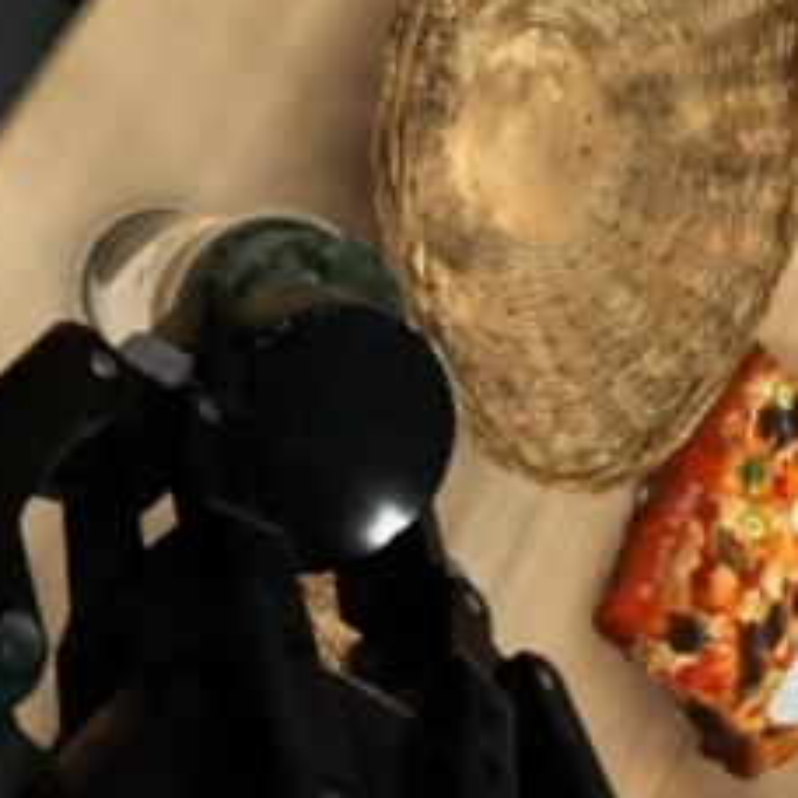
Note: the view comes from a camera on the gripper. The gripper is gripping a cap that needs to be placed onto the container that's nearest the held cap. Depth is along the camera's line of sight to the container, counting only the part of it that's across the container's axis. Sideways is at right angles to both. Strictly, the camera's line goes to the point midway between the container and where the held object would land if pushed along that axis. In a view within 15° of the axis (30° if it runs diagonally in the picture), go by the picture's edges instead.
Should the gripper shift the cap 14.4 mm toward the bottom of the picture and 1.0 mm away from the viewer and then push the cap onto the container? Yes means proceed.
No. That move goes the wrong way. Tilt the cap's rear end 8.5° toward the top of the picture and 2.2° away from the viewer, pivoting on its leading end. Shift the cap 14.4 mm toward the top of the picture and 1.0 mm away from the viewer. Then slide it straight on.
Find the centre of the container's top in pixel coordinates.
(317, 336)
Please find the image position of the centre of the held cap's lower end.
(297, 407)
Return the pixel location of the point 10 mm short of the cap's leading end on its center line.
(314, 425)
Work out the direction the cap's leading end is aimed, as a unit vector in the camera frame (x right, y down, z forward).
[-0.38, -0.17, 0.91]
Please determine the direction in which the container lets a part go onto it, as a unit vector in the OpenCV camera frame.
[-0.47, -0.04, 0.88]
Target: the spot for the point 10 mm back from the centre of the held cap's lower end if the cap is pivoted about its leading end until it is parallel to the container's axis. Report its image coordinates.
(319, 418)
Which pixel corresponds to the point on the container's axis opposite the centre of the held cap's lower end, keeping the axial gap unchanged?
(329, 339)
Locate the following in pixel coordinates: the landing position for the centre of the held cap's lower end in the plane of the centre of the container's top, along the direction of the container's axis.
(286, 402)
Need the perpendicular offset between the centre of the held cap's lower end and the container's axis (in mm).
14.5
